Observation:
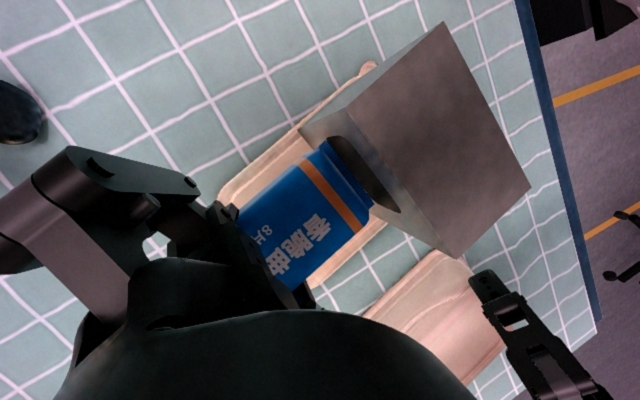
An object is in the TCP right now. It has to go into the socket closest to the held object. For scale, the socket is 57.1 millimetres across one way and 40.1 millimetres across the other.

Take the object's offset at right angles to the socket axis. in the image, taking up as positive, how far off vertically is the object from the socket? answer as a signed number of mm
+4.9 mm
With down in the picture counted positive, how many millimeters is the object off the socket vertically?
-4.9 mm
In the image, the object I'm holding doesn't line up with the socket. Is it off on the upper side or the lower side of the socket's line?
upper
